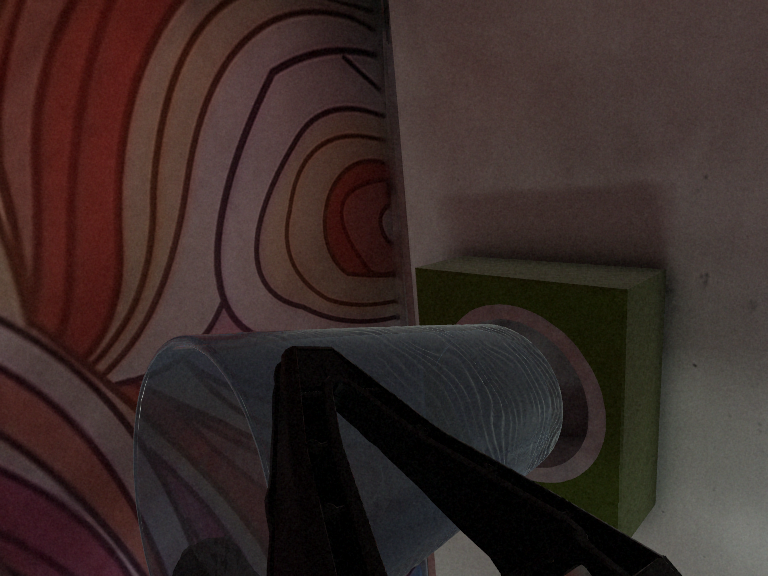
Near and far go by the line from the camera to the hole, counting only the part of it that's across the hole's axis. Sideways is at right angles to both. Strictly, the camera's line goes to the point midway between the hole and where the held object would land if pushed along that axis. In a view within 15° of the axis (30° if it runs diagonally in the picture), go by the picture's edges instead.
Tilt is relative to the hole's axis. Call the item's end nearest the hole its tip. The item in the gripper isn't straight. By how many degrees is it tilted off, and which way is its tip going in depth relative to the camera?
11.1°, tip away from the camera
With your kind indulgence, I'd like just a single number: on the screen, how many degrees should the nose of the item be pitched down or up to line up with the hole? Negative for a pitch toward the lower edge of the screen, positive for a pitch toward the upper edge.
+5.7°
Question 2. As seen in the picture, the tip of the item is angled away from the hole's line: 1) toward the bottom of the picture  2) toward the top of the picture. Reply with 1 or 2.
1
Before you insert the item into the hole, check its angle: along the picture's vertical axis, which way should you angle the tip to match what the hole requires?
Up
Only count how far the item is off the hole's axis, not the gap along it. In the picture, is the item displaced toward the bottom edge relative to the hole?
No
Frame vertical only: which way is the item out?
Toward the top
